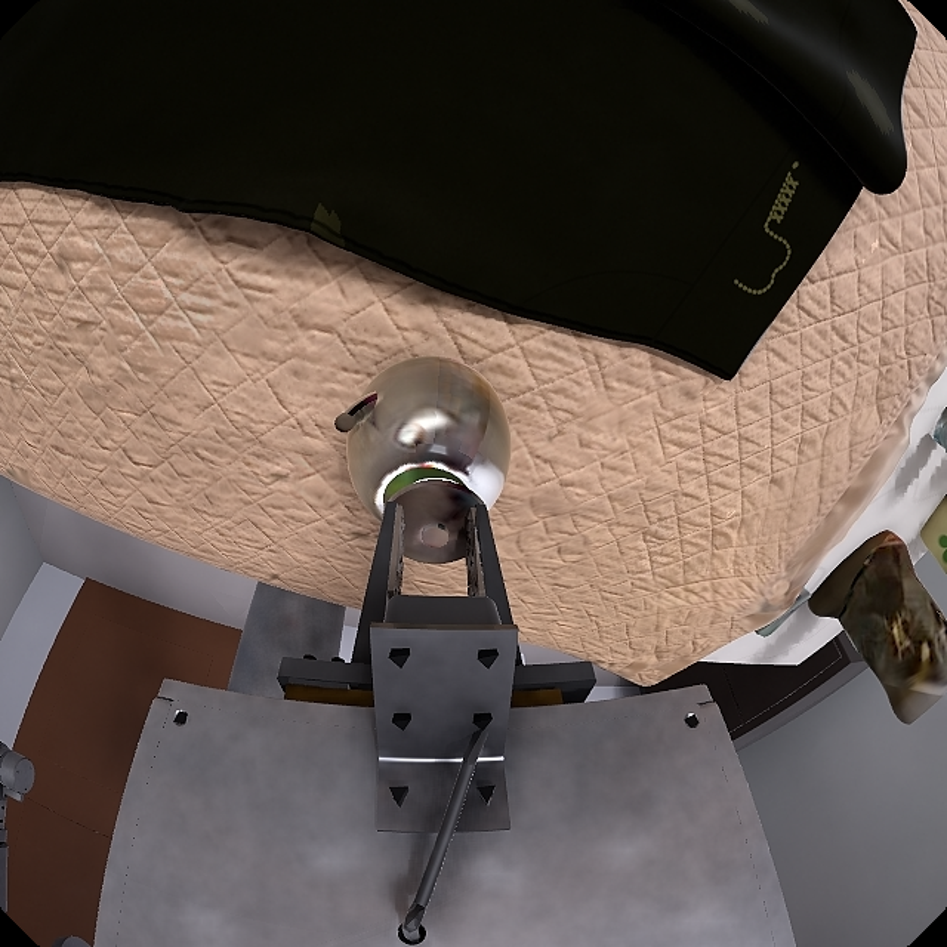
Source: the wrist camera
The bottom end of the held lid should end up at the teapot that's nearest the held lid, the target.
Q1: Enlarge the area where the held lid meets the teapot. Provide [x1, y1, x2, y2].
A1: [310, 390, 510, 590]
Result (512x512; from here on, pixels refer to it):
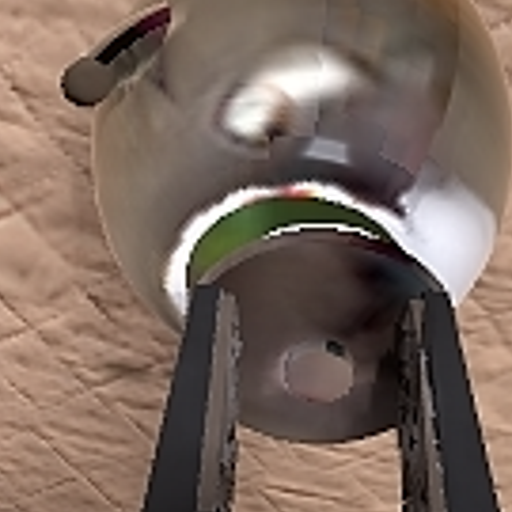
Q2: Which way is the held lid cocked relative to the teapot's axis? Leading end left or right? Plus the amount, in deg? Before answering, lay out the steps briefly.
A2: Leading end at [320, 307]
10 mm back along its center line: [320, 346]
If it were straight, that would be at [319, 349]
The difference has a component of 0.1 px right
At about 6.09 px/mm, that's 0.1 / 6.09 = 0.0 mm
Its back end leans asin(0.0 / 10) = 0° that way
So: 0°
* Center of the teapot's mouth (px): [297, 285]
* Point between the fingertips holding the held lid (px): [320, 354]
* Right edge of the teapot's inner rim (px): [411, 287]
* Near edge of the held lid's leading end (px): [323, 223]
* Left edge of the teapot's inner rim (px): [184, 281]
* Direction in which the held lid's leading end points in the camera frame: [-0.06, -0.57, 0.82]
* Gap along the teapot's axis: 5.7 mm
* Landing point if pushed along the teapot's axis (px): [320, 285]
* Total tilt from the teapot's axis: 4°
